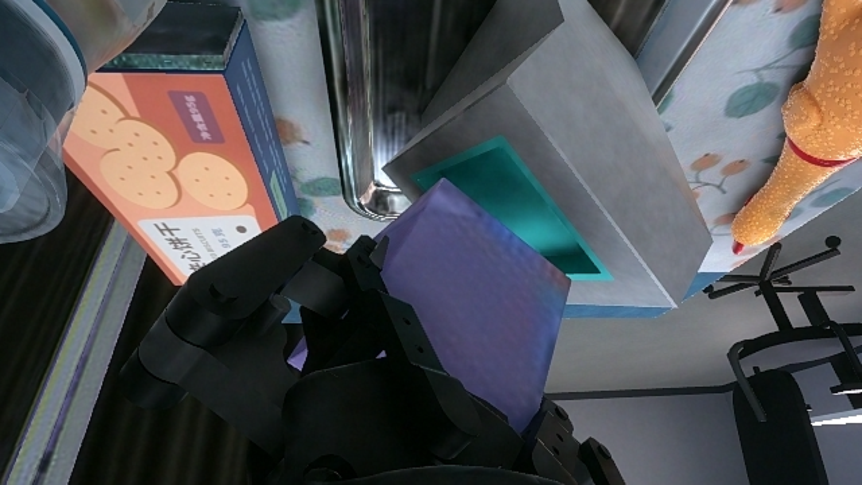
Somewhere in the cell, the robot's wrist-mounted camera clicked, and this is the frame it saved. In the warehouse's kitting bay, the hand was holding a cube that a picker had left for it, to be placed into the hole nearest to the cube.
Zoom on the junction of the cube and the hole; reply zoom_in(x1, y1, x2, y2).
zoom_in(290, 50, 690, 450)
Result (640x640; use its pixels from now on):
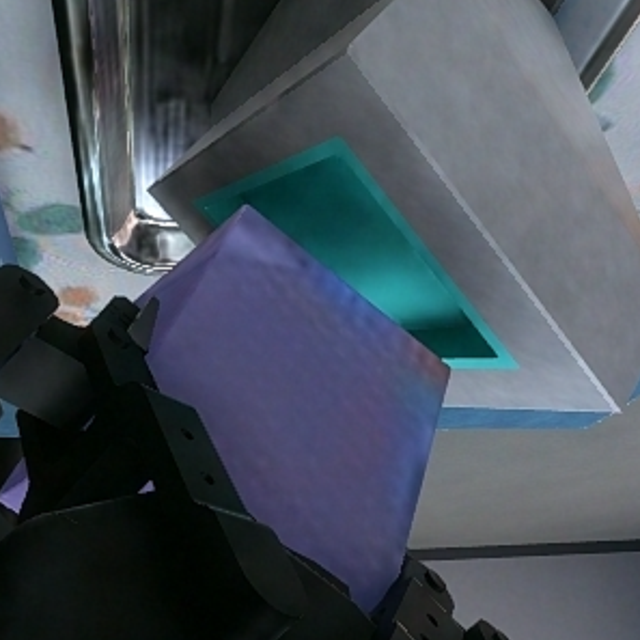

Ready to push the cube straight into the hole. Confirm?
No. Swing the cube's rear end 11 degrees to the left and 14 degrees away from the viewer, pivoting on its leading end. Roll it 9 degrees clockwise, as seen from its rear end. Move the cube 3 mm to the right and 4 mm toward the viewer. Then guide it straight in.
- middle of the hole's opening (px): [336, 275]
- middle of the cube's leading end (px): [273, 334]
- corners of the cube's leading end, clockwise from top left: [235, 191], [453, 367], [299, 437], [125, 308]
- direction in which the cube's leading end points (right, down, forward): [0.38, -0.69, 0.61]
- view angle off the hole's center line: 59 degrees
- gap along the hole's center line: 26 mm
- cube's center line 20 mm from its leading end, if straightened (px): [230, 386]
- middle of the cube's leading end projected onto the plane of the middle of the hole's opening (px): [323, 274]
